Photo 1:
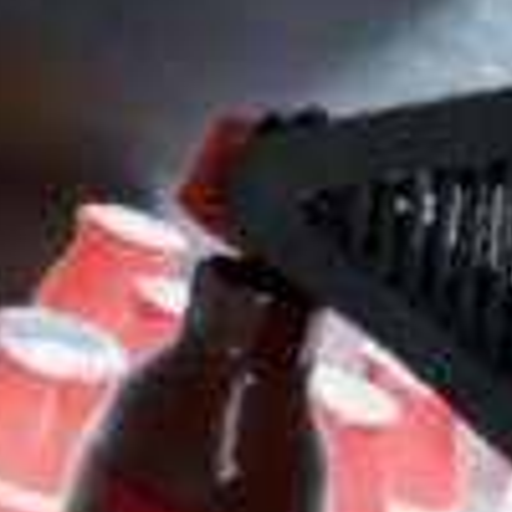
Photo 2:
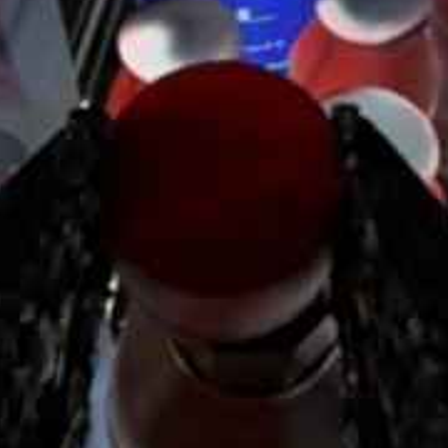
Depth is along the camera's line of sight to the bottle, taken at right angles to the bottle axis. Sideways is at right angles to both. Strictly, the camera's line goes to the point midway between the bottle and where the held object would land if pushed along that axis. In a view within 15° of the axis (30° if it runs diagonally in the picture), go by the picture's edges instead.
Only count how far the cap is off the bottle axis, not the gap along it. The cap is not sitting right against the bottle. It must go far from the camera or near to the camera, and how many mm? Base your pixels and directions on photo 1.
Far from the camera, by 3.2 mm.

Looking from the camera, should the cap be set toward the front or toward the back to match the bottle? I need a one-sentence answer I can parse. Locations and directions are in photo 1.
It should be set toward the back.

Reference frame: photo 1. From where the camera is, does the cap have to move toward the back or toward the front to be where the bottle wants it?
back

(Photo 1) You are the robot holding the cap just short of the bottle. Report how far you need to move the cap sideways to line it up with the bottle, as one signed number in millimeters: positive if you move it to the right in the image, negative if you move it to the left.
+3.6 mm

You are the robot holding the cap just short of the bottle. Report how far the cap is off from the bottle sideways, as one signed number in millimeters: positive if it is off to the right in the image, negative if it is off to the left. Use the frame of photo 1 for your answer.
-3.6 mm

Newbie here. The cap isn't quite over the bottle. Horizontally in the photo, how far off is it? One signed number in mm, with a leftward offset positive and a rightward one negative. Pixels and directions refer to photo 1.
+3.6 mm

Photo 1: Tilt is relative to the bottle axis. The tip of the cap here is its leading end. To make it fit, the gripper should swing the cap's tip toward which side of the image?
Right

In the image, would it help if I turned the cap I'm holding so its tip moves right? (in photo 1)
Yes
